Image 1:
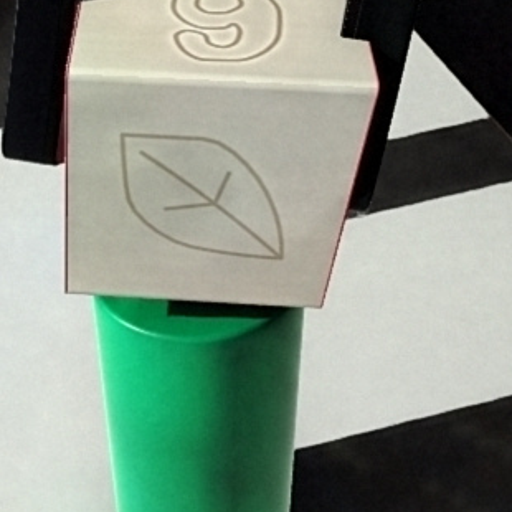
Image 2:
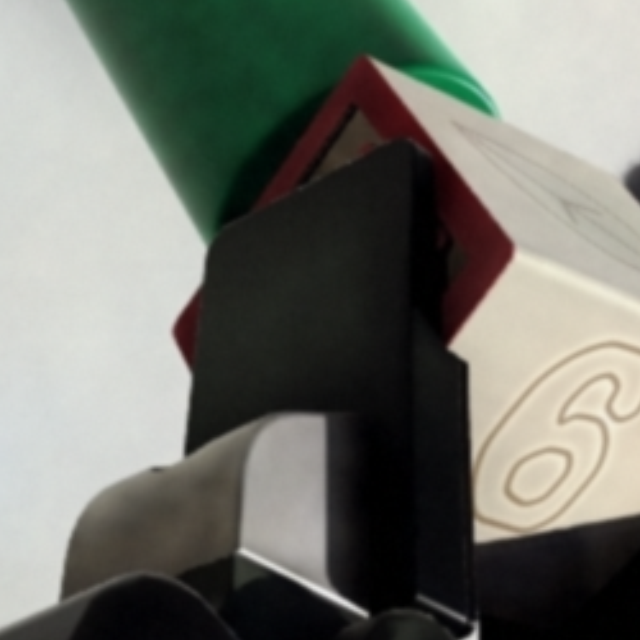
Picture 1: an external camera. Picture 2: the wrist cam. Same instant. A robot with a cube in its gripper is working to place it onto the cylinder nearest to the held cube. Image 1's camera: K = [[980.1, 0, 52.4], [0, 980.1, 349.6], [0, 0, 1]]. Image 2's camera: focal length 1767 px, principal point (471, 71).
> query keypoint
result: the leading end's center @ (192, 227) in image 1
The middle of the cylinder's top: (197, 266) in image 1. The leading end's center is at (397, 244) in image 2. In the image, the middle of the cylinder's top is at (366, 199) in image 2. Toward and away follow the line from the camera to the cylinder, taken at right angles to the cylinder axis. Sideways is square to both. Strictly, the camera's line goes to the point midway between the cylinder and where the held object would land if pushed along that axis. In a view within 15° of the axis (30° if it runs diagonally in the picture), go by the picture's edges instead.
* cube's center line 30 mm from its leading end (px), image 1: (220, 7)
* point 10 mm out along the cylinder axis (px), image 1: (196, 203)
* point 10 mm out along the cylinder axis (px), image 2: (413, 269)
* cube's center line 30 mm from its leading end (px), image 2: (544, 463)
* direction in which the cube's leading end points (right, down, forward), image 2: [-0.40, -0.47, 0.78]
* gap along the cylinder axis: 6 mm
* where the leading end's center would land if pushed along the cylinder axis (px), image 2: (369, 202)
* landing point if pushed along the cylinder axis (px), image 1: (193, 265)
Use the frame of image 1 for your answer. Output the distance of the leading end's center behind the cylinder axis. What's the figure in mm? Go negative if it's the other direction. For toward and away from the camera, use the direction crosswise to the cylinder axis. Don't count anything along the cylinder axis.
0
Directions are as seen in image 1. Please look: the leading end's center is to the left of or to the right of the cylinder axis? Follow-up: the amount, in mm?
left, 1 mm
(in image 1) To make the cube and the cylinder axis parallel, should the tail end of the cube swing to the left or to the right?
left
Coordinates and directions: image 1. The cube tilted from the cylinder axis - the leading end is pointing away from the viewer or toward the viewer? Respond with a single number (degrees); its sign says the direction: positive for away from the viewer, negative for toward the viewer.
4
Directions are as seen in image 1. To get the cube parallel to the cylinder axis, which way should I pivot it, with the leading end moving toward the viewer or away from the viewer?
toward
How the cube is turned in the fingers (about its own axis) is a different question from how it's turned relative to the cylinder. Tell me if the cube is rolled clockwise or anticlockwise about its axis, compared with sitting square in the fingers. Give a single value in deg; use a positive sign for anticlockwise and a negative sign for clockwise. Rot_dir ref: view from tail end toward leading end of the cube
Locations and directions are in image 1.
10
